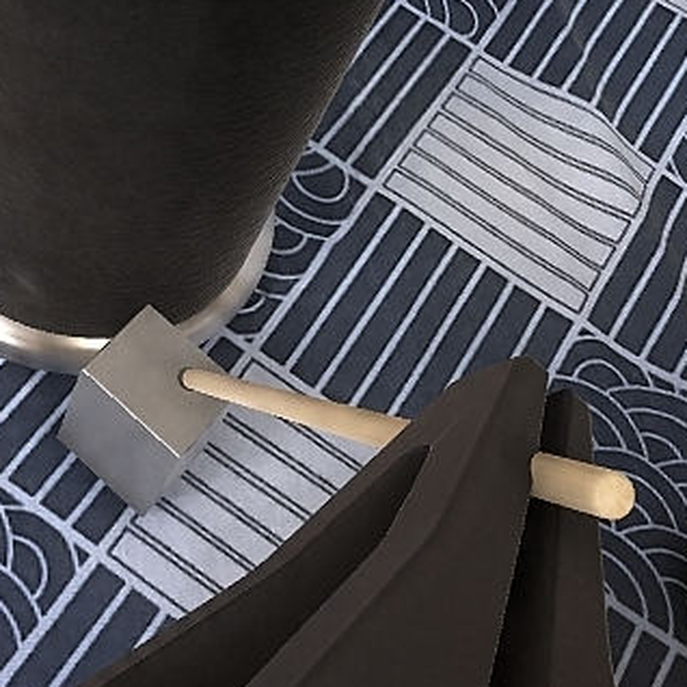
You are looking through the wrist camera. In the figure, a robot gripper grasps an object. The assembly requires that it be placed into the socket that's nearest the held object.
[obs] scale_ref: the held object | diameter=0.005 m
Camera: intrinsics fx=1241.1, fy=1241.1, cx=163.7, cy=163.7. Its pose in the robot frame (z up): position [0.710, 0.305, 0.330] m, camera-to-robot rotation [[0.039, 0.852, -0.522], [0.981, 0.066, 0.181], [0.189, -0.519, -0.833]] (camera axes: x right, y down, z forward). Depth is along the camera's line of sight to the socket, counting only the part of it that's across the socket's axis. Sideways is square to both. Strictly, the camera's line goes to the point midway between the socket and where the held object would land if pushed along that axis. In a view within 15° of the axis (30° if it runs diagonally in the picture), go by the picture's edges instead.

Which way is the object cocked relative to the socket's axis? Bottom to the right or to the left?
left
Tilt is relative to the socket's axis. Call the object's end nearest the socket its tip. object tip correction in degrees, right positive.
11
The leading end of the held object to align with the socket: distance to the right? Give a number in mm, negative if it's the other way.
-0.4
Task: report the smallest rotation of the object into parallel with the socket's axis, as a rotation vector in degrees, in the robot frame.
[-1, -25, 0]
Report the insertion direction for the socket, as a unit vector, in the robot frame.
[0.00, 0.00, -1.00]
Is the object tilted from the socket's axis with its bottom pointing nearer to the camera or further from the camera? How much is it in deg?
further, 22°
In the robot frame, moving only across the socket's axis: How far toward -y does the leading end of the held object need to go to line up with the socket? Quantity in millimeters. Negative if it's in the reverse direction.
+0.3
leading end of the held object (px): [192, 378]
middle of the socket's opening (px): [189, 378]
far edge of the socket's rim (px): [195, 368]
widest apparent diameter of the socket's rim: 26 px
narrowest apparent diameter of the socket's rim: 23 px
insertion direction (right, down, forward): [-0.19, 0.52, 0.83]
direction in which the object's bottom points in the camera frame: [-0.17, 0.11, 0.98]
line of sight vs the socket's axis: 25°
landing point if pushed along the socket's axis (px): [191, 379]
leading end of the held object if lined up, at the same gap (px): [190, 377]
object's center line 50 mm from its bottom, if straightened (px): [241, 289]
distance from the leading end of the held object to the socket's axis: 0.4 mm
